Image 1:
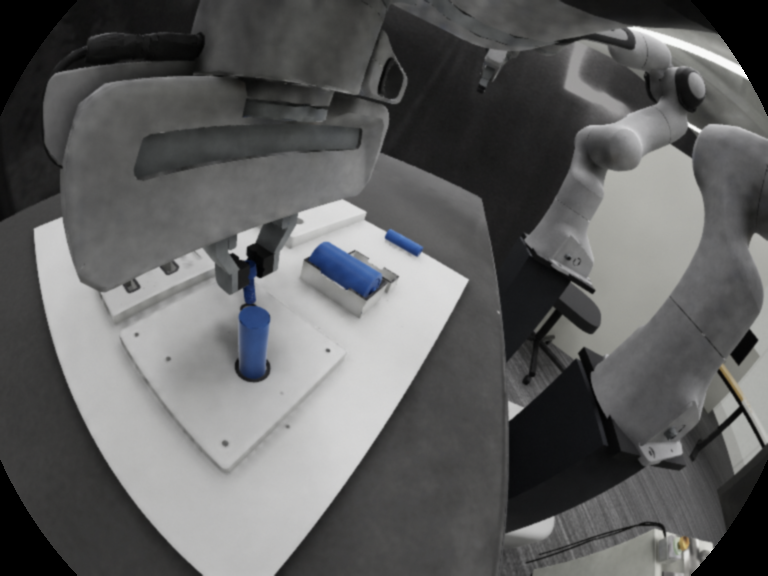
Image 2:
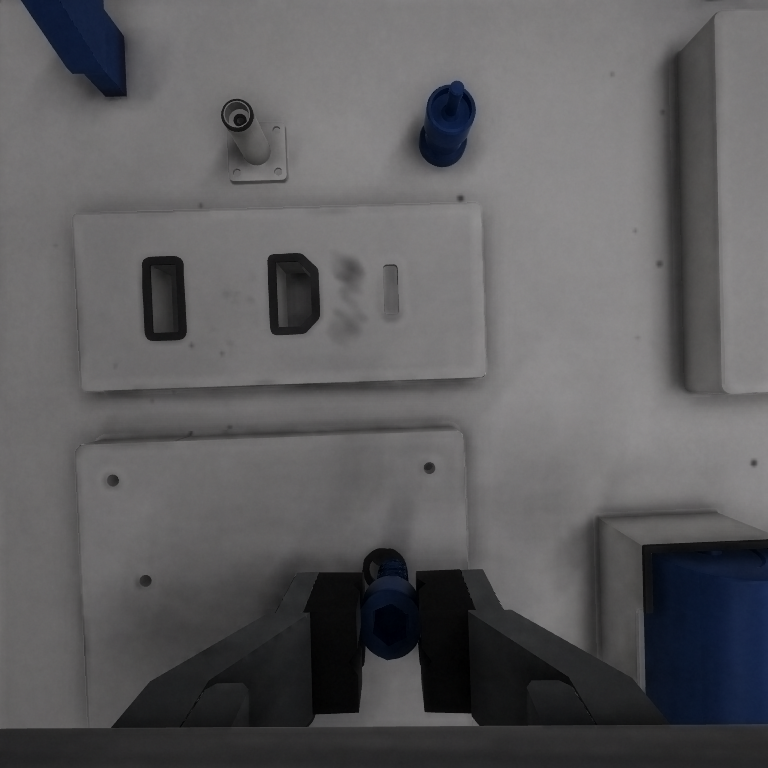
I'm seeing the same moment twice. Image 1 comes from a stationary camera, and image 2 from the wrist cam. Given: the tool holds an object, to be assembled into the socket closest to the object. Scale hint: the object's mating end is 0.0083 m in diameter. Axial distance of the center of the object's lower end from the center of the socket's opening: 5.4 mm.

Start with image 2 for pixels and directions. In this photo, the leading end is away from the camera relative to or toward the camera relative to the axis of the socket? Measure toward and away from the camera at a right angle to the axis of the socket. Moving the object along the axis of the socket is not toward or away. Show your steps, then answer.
Image 2: leading end at x=392, y=573, socket at x=384, y=569
Image 1: leading end at x=250, y=300, socket at x=249, y=309
Let g be the gap along the axis, d the offset away from image 2's camera, and s the offset to the right in image 2
s ≈ 2.2 mm
In image 2 it looks 1.1 mm out along the axis: 0.47 g + 0.88 d - 0.02 s = 1.1
In image 1 it looks 5.8 mm out along the axis: 0.73 g - 0.49 d + 0.48 s = 5.8
Solving: g = 5.4 mm, d = -1.6 mm
=> toward
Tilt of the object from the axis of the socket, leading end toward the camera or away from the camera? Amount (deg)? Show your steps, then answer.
If it were straight, the object would be seen about 29° from end-on
It's seen about 18° from end-on
Its back end leans 29 - 18 = 11° toward the camera, so its leading end points away from the camera
=> away, 11 degrees
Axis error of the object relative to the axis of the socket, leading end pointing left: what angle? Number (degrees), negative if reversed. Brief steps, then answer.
Leading end at x=392, y=573
20 mm back along its center line: x=391, y=604
If it were straight, that would be at x=396, y=623
The difference has a component of 4.4 px left
At about 4.56 px/mm, that's 4.4 / 4.56 = 1.0 mm
Its back end leans asin(1.0 / 20) = 3° that way, so its leading end points right
=> -3
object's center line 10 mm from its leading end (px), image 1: x=248, y=288
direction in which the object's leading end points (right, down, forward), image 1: [-0.15, 0.83, 0.53]
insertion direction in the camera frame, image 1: [-0.34, 0.77, 0.54]
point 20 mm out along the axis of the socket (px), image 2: x=386, y=614
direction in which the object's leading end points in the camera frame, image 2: [0.04, 0.17, 0.98]
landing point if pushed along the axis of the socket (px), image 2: x=392, y=563
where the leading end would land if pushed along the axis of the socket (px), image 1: x=249, y=306
